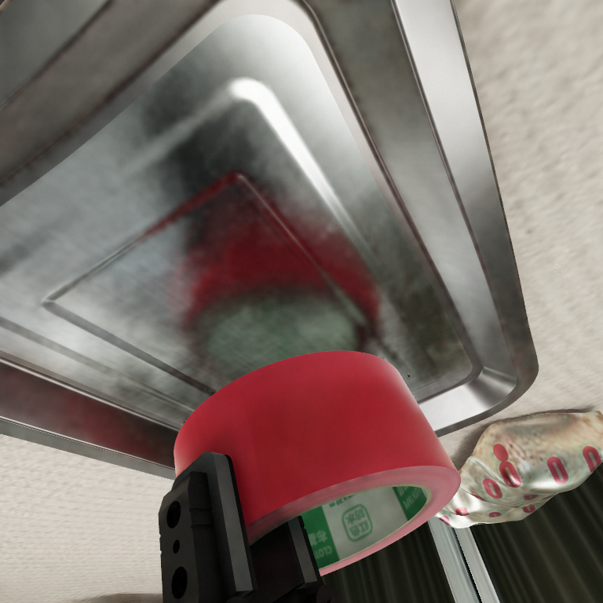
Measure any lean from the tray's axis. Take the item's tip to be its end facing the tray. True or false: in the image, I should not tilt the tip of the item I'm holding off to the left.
True
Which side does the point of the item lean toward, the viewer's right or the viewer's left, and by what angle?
The viewer's left, 6.8°
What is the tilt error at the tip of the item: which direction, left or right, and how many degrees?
Left, 6.8°
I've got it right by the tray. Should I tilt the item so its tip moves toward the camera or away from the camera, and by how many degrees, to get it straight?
Tip toward the camera, 3.5°
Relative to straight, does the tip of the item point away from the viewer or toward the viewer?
away
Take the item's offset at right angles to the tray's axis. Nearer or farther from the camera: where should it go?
nearer
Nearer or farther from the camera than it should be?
farther
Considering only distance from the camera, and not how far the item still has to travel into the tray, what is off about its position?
It is too far from the camera
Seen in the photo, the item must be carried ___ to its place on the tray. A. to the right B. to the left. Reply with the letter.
B
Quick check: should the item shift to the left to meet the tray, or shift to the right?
It should shift to the left.
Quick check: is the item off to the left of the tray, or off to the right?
It's off to the right.
